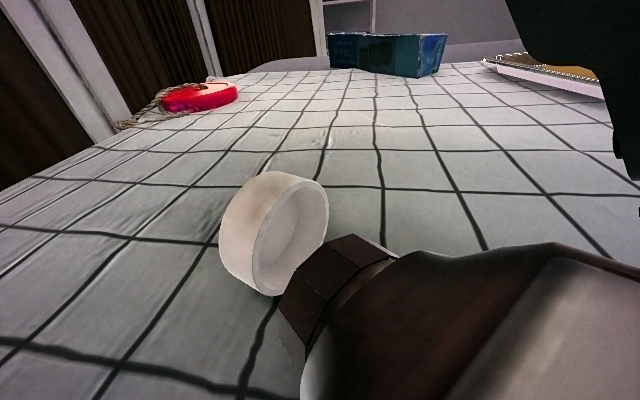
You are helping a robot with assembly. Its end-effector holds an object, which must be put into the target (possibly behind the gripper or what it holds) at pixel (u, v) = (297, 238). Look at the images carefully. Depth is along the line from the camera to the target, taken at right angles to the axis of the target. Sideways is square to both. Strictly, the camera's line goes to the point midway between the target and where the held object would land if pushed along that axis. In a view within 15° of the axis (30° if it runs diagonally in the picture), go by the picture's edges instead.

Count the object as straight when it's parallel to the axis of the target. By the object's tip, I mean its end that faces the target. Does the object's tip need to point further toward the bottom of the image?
Yes
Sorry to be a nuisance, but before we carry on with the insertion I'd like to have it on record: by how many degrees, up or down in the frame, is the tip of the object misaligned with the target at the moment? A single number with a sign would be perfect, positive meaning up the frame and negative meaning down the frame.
+11°
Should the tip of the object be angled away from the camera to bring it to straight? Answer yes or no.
no
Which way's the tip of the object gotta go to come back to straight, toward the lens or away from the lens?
Toward
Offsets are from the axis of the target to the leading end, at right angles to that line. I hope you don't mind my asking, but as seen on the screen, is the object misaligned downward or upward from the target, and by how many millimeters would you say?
Downward, 9.1 mm
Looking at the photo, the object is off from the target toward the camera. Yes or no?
Yes
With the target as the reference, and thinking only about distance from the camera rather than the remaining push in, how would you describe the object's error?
Closer to the camera than the target
